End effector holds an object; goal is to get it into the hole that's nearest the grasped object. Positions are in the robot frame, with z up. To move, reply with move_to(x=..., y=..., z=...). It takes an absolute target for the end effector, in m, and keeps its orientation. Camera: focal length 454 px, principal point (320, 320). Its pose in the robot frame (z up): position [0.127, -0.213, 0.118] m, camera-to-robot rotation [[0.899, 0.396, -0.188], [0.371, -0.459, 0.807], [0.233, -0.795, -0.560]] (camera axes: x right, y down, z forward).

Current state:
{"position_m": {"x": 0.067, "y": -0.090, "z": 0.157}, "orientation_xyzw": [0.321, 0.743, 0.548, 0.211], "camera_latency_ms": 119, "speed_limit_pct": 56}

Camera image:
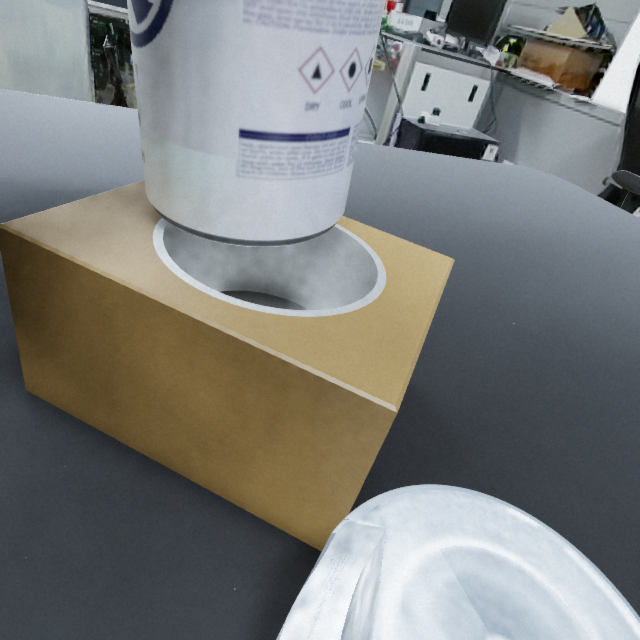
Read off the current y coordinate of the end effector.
-0.090
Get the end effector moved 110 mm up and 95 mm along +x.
move_to(x=0.162, y=-0.090, z=0.267)
